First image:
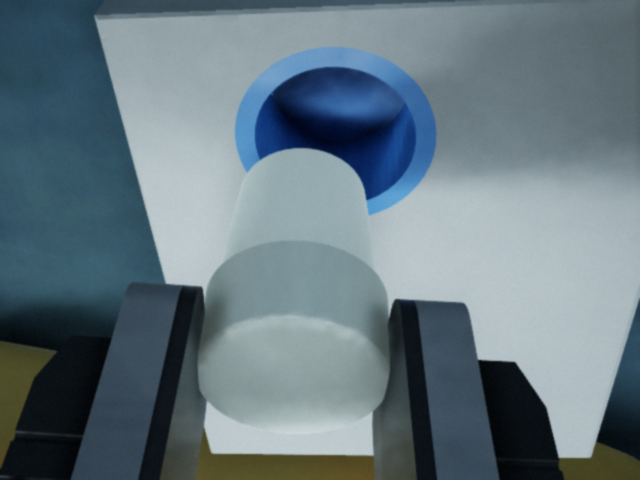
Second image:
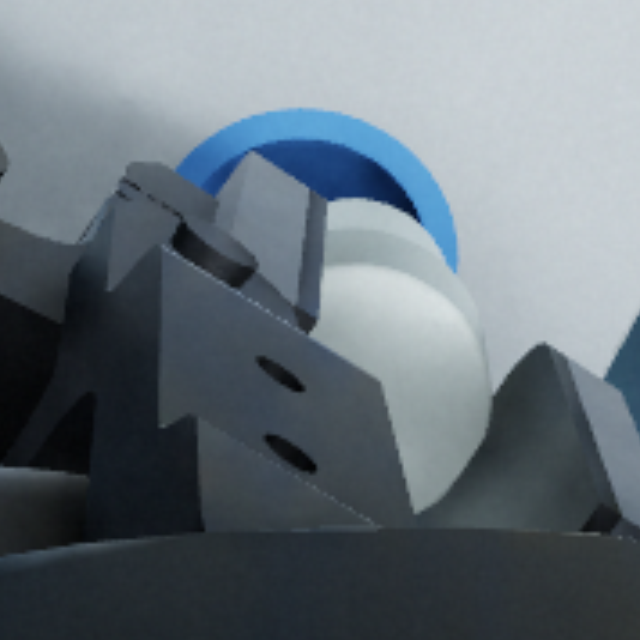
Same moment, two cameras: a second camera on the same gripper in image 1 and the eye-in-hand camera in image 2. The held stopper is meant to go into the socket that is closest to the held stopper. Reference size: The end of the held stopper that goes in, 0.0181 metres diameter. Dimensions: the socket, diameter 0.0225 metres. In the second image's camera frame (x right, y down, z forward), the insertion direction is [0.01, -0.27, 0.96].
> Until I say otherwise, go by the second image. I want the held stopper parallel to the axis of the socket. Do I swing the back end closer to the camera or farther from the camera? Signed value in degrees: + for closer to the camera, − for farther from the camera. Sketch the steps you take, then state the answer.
If it were straight, the held stopper would be seen about 20° from end-on
It's seen about 16° from end-on
Its back end leans 20 - 16 = 4° closer to the camera, so its leading end points farther from the camera
=> -4
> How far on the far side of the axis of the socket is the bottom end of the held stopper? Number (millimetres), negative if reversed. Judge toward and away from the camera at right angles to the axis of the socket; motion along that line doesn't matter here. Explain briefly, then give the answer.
The second image: leading end at (353, 289), socket at (302, 258)
The first image: leading end at (302, 195), socket at (334, 140)
Let g be the gap along the axis, d the offset away from the second image's camera, and s the offset to the right in the second image
s ≈ 4.7 mm
In the second image it looks 2.3 mm out along the axis: 0.33 g + 0.94 d - 0.03 s = 2.3
In the first image it looks 7.4 mm out along the axis: 0.53 g - 0.74 d + 0.42 s = 7.4
Solving: g = 9.3 mm, d = -0.7 mm
=> -0.7
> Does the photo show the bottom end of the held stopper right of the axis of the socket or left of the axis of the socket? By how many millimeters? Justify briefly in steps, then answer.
Leading end at (353, 289), socket at (302, 258)
Gap along the axis ≈ 9.3 mm
Pushed straight in, it lands at (354, 254)
Its miss has a component of 51.8 px right
Scale that way ≈ 11.12 px/mm
Offset = 51.8 / 11.12 = 4.7 mm
=> right, 4.7 mm
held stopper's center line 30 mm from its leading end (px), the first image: (292, 383)
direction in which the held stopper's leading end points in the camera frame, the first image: [0.02, -0.69, 0.72]
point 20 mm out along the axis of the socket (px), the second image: (295, 339)
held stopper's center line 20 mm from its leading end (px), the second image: (353, 359)
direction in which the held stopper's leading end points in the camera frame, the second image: [0.01, -0.20, 0.98]
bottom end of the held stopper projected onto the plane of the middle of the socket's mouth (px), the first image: (307, 156)
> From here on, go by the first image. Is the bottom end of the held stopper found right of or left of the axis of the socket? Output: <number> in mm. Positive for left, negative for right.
3.6
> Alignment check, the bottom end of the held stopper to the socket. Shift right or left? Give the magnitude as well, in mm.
right, 3.6 mm
